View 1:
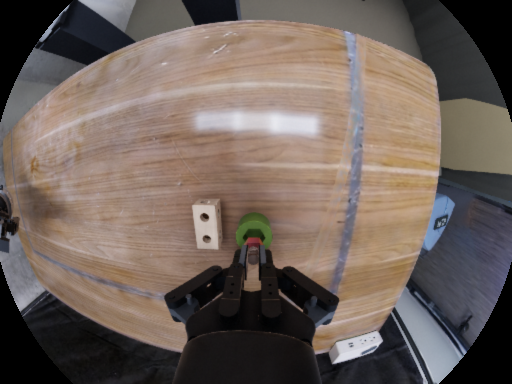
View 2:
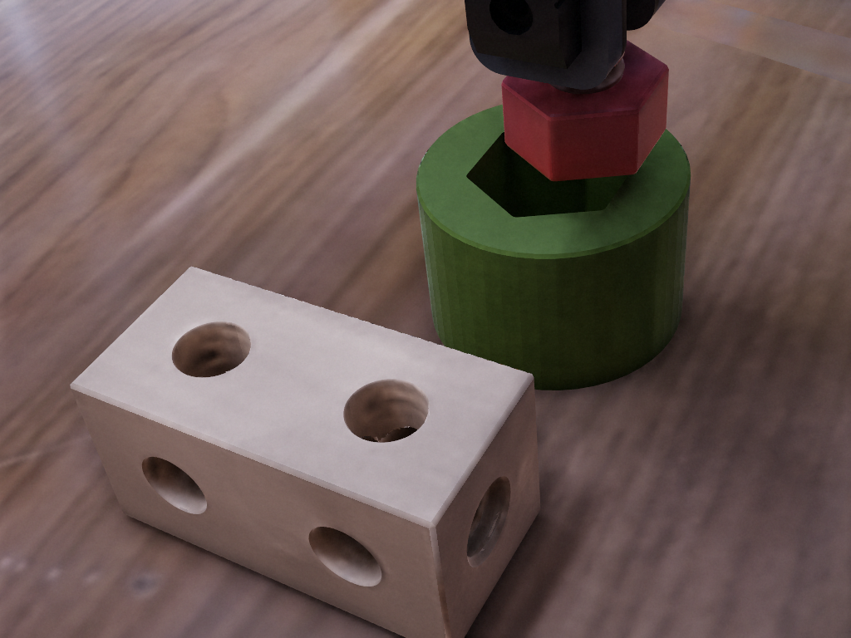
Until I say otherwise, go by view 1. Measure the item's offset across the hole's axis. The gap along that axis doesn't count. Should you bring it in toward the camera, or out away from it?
In toward the camera
